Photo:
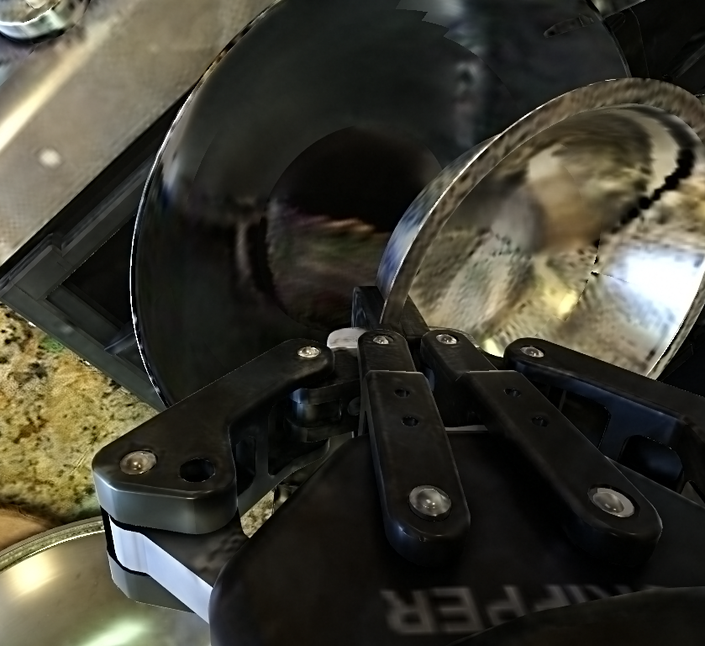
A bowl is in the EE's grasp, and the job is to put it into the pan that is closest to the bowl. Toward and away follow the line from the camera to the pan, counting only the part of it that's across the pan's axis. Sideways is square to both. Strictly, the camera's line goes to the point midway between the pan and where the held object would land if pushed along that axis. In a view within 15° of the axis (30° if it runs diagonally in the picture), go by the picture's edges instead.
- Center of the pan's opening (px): [414, 278]
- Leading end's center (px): [467, 264]
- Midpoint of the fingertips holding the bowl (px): [376, 314]
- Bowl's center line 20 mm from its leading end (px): [502, 283]
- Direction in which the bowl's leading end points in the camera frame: [-0.35, -0.43, 0.83]
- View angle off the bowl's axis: 44.7 deg
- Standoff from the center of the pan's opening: 0.0386 m
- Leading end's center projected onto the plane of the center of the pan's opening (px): [413, 234]
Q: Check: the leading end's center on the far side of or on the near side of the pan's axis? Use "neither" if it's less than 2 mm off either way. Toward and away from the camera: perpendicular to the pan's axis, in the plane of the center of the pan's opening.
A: Near side
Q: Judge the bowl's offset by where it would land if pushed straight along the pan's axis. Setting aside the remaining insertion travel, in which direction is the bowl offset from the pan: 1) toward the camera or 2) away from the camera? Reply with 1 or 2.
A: 1
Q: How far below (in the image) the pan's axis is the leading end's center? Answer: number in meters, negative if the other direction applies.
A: -0.0170
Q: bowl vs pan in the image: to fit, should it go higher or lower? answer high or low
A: low
